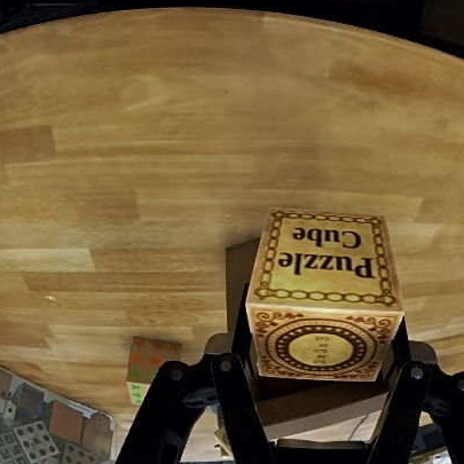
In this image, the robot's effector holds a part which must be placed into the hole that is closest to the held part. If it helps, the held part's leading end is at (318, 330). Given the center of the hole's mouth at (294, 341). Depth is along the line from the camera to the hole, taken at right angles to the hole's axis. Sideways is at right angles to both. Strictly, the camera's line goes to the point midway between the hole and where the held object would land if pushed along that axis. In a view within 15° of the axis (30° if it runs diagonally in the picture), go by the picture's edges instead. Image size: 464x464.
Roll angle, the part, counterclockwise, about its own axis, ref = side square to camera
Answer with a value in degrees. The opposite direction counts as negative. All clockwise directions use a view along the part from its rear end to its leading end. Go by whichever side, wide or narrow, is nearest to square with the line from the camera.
3
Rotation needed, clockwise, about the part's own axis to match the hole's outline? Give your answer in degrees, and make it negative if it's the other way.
-14
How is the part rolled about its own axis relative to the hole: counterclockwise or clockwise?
Clockwise
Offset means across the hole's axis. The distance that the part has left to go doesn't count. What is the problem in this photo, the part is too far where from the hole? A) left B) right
B
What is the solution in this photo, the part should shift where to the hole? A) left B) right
A
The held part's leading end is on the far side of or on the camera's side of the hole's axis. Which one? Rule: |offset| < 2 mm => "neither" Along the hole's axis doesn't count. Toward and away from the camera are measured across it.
Camera's side
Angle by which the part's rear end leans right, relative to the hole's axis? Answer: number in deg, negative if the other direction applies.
15
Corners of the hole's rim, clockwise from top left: (242, 313), (331, 287), (359, 374), (252, 403)
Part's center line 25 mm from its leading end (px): (321, 301)
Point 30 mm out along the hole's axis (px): (278, 314)
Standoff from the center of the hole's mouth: 11.2 mm
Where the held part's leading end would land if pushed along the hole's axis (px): (322, 340)
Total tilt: 16°
